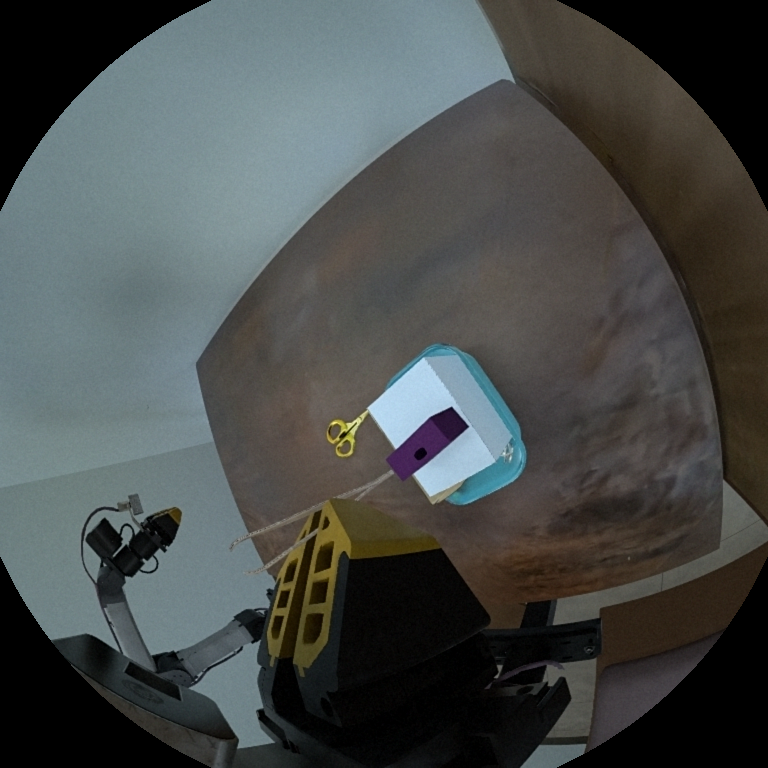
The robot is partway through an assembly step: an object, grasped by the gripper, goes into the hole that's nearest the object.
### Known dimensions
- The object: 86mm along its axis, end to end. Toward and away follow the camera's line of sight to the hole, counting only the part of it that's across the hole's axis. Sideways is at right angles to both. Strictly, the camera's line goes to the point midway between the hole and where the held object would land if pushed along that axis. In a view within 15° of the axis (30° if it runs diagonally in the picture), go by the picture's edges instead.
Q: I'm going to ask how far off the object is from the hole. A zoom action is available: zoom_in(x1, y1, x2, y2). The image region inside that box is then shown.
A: zoom_in(350, 400, 460, 510)
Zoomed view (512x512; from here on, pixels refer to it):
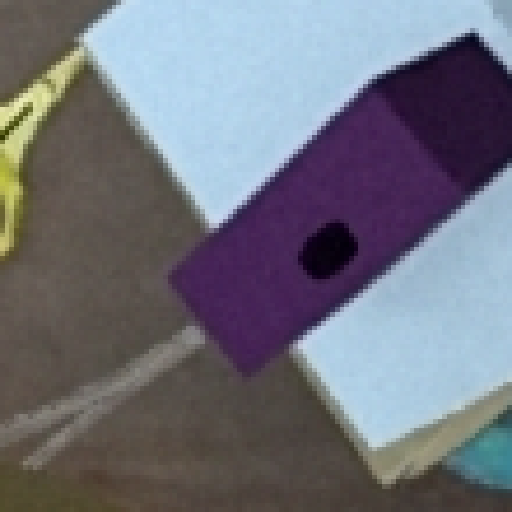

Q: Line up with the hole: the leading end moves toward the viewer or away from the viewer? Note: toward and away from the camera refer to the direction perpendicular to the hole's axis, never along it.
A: Away

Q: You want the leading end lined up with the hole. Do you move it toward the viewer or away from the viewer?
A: Away

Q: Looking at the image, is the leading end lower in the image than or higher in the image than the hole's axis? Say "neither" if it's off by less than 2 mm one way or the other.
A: neither

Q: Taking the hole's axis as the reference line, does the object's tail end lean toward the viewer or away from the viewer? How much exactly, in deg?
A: Away, 1°

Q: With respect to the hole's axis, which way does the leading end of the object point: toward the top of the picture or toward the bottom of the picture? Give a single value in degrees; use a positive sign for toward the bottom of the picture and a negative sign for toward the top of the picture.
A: 0

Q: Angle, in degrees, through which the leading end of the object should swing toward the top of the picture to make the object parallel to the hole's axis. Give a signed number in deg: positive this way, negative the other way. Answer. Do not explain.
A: 0

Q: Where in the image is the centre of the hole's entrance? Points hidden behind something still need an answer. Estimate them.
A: (328,251)

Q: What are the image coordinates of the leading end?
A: (193,338)

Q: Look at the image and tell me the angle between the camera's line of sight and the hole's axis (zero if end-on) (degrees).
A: 33°

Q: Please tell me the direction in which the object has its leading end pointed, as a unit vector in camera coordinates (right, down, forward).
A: [0.57, -0.12, 0.82]

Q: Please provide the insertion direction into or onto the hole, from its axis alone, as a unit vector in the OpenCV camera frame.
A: [0.56, -0.10, 0.82]

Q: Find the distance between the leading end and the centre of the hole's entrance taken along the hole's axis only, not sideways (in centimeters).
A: 3.73 cm

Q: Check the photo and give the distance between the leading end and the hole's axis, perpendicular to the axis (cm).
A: 0.38 cm
